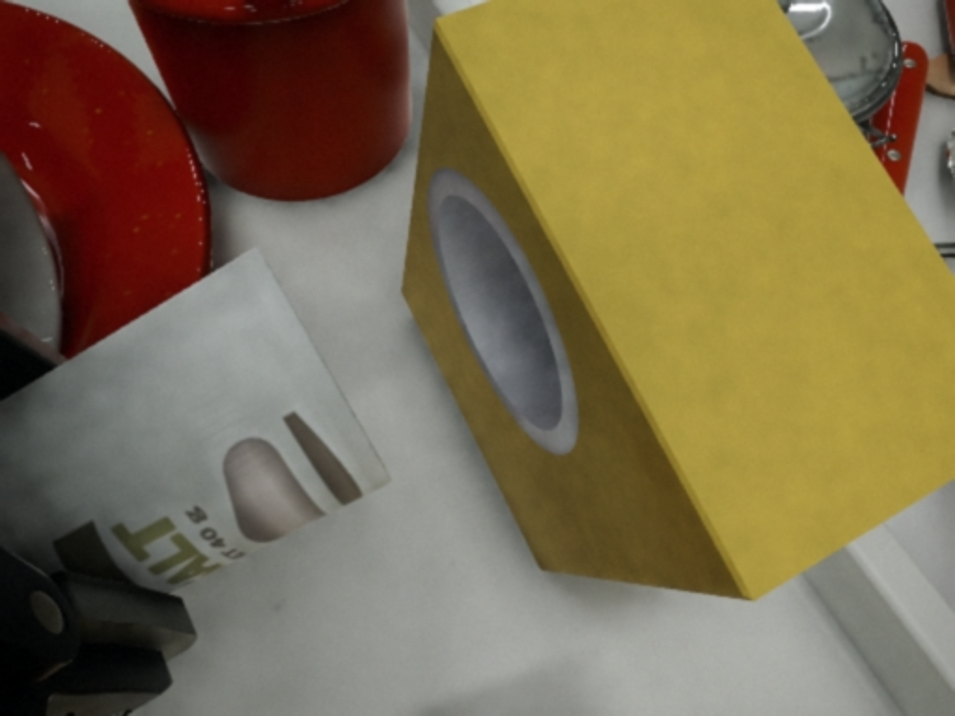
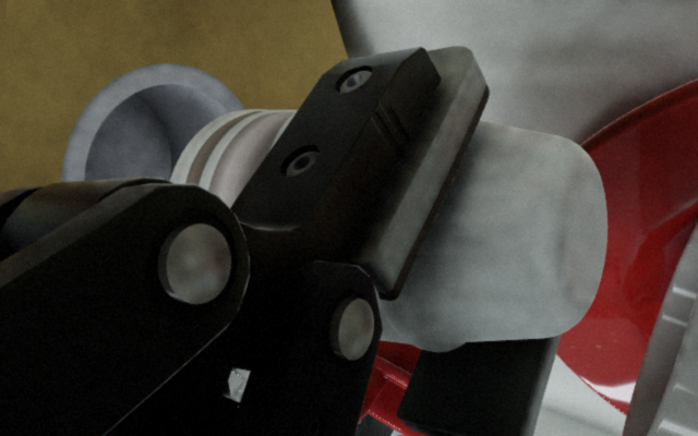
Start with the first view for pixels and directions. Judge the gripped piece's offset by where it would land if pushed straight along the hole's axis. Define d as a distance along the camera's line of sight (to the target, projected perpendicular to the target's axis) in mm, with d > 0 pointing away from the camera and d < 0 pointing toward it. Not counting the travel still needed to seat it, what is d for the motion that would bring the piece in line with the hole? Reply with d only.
2

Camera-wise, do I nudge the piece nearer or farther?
farther

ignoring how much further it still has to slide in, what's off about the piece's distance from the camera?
it's too close

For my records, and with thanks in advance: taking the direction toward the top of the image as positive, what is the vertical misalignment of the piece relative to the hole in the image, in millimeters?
+4 mm

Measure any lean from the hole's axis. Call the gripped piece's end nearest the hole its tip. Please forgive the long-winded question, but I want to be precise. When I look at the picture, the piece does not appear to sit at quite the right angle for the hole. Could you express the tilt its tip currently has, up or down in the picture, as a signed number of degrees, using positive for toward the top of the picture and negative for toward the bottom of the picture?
+5°

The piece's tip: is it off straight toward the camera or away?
Toward, by 3°.
